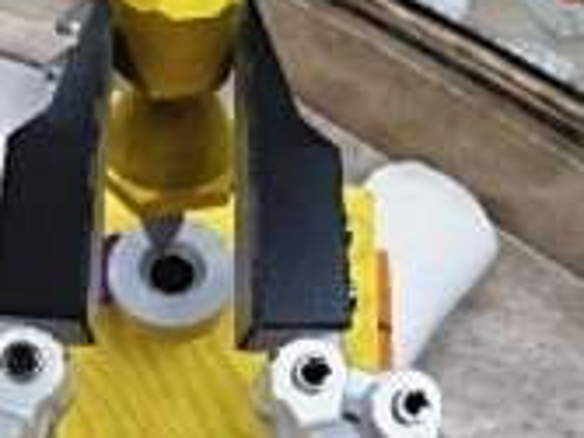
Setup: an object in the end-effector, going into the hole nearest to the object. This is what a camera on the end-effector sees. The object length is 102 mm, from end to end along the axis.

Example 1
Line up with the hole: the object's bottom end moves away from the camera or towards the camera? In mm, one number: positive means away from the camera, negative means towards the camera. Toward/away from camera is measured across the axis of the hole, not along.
-4.7
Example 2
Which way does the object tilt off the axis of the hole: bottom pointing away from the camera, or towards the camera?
Towards
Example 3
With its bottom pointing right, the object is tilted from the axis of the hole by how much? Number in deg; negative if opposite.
-1
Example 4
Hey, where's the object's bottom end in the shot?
(160, 249)
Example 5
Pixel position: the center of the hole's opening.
(172, 268)
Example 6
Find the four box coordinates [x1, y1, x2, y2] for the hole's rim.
[140, 242, 203, 296]
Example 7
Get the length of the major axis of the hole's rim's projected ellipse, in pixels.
63 px
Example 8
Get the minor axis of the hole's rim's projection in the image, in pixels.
54 px
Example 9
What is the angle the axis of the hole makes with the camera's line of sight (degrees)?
30°
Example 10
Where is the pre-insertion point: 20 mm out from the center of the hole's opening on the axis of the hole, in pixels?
(175, 221)
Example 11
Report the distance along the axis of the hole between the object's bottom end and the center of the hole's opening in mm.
0.7 mm
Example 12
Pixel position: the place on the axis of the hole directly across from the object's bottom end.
(172, 267)
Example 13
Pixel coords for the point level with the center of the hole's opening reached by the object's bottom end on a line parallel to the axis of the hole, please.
(160, 251)
